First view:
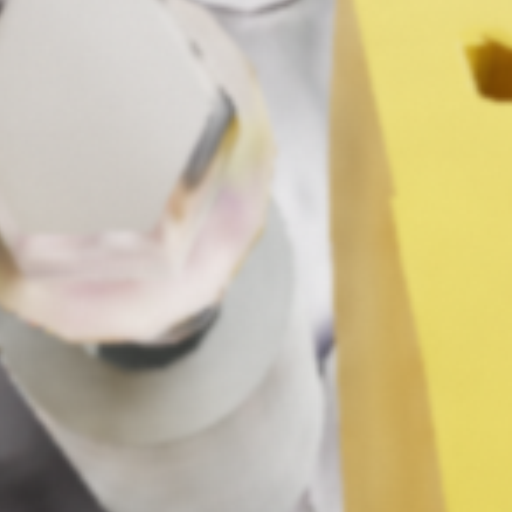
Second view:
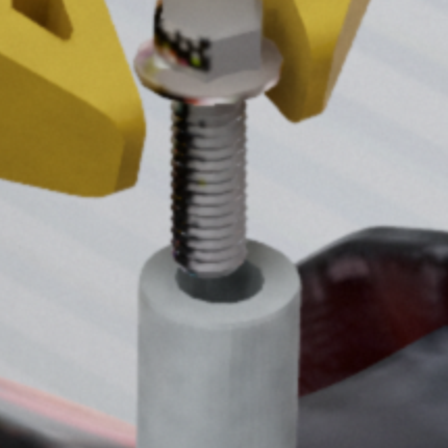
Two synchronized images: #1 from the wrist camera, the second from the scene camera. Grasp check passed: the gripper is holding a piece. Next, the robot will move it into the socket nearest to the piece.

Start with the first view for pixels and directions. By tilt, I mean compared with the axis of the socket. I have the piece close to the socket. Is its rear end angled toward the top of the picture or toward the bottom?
Bottom

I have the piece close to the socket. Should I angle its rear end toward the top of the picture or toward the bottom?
Top

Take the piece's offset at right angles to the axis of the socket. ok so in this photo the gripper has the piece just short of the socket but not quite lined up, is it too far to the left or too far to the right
too far to the right

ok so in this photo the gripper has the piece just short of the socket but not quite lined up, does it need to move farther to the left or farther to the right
farther to the left
